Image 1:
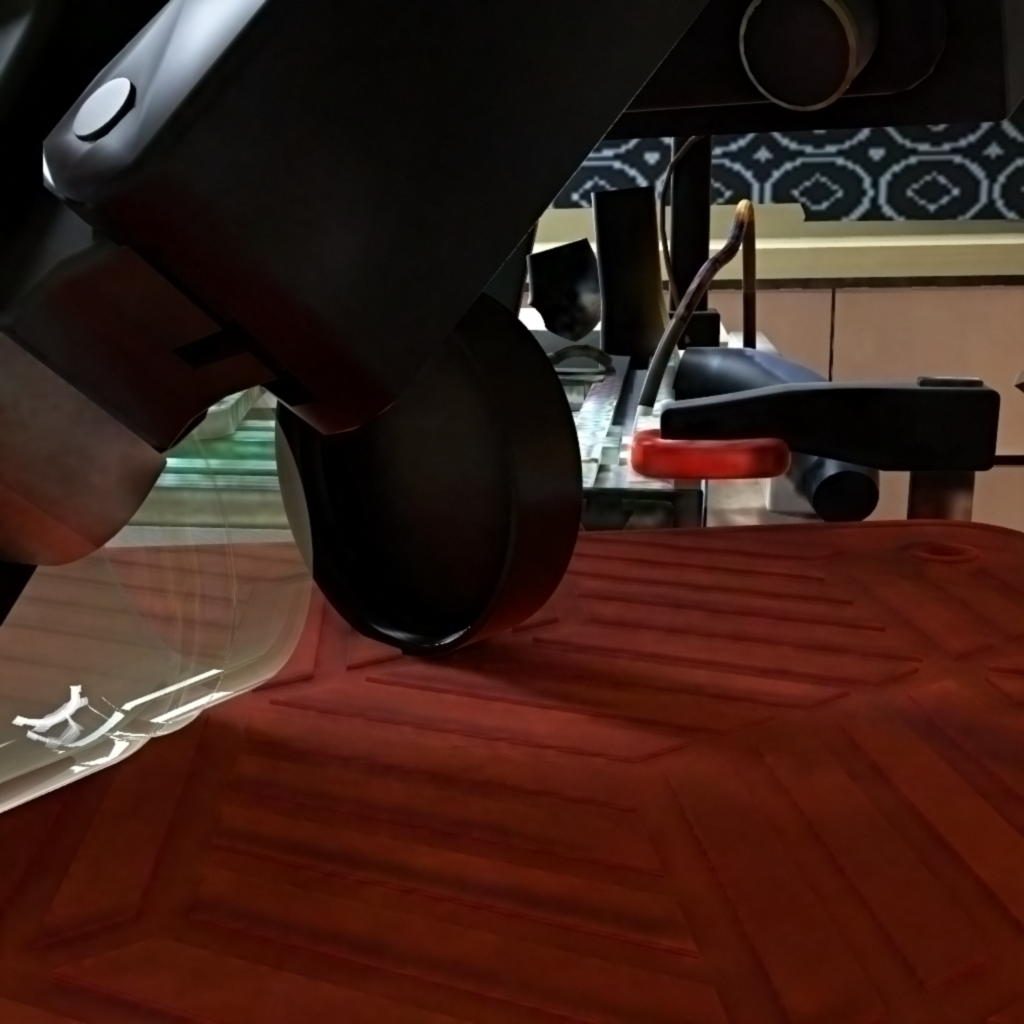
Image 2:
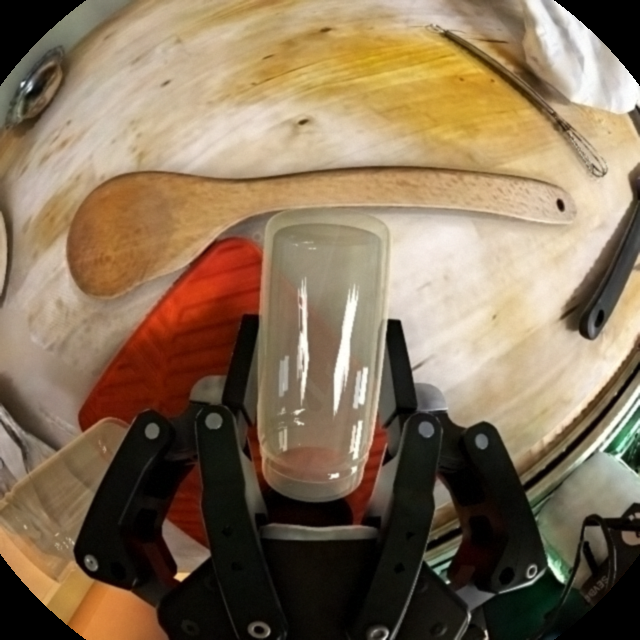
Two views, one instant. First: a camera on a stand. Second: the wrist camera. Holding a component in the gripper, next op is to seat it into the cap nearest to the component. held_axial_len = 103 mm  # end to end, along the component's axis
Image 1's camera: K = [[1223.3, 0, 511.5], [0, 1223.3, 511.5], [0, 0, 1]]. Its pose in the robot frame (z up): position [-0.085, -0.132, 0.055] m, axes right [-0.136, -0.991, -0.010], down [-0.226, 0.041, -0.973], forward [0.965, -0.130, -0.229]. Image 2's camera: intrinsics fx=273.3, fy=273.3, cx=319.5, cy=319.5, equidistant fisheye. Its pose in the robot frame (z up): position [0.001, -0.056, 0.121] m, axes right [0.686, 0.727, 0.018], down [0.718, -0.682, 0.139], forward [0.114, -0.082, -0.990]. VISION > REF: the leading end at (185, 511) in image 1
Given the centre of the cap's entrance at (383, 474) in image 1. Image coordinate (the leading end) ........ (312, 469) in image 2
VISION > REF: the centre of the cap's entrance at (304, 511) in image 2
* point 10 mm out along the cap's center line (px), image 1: (323, 487)
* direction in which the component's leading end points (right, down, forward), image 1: [0.63, -0.22, 0.74]
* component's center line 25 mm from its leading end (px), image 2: (316, 421)
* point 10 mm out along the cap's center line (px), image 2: (306, 498)
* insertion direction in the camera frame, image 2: [-0.16, 0.98, 0.13]
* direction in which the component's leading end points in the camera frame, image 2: [-0.07, 0.99, 0.10]
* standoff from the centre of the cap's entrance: 30 mm
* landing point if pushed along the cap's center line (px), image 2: (304, 512)
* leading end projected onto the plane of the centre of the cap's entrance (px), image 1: (383, 471)
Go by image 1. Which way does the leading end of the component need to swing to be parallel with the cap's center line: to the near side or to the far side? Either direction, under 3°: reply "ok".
near side
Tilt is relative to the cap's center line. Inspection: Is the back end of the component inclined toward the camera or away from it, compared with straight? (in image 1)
The back end is inclined 4° toward the camera.
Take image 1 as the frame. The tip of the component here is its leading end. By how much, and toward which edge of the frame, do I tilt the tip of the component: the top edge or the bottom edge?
3° toward the bottom edge
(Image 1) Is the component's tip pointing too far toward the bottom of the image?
No
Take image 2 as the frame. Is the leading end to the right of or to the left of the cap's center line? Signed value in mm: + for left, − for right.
0
